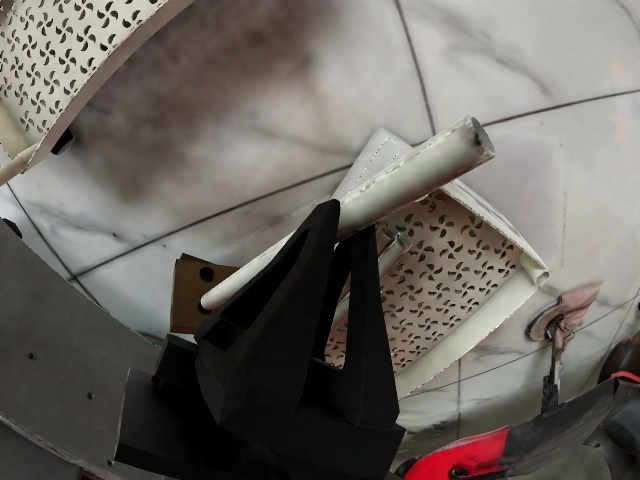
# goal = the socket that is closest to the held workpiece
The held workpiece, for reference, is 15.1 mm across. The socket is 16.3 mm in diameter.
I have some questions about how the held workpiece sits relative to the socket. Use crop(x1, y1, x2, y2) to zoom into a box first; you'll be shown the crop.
crop(160, 250, 260, 350)
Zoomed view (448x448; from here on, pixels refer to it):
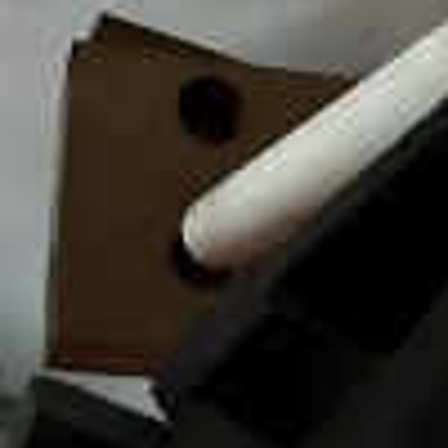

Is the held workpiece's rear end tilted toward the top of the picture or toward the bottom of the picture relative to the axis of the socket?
Down

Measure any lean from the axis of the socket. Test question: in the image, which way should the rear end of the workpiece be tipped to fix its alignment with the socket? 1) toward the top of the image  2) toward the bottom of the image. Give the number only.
1

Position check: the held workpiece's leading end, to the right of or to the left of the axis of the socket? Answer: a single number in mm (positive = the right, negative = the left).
-0.6

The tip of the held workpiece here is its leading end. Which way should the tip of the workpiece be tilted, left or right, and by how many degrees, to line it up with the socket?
Right, 7 degrees

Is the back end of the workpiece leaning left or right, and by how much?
Right, 7°

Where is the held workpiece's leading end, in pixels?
(217, 232)

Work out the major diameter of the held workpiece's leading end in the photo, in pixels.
74

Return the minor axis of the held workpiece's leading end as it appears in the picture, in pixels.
67

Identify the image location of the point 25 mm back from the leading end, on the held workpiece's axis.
(253, 210)

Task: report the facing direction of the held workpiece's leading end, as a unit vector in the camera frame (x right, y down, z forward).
[-0.59, 0.34, 0.73]

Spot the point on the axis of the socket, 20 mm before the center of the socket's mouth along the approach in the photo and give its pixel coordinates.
(223, 227)

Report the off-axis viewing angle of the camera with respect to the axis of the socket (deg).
19

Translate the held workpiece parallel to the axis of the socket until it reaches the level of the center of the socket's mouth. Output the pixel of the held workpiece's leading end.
(204, 252)

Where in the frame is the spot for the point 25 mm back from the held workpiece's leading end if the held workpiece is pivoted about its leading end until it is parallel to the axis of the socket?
(240, 194)
